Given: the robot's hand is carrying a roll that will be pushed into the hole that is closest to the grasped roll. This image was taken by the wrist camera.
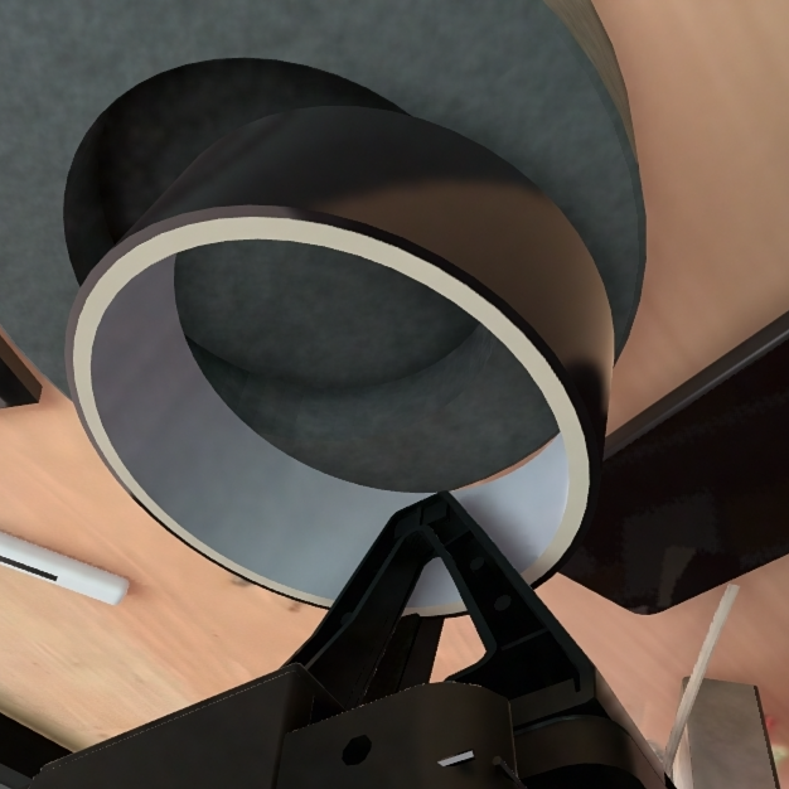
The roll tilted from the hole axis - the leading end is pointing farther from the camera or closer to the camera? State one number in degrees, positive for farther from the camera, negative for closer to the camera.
1
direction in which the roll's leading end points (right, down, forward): [0.25, -0.71, 0.65]
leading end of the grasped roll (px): x=371, y=347
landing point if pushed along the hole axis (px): x=382, y=299
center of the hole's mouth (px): x=285, y=290
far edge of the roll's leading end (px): x=322, y=486

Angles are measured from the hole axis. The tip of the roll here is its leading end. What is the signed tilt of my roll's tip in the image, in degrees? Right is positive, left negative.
8°

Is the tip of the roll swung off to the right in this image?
Yes.
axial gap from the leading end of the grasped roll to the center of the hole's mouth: 14.3 mm
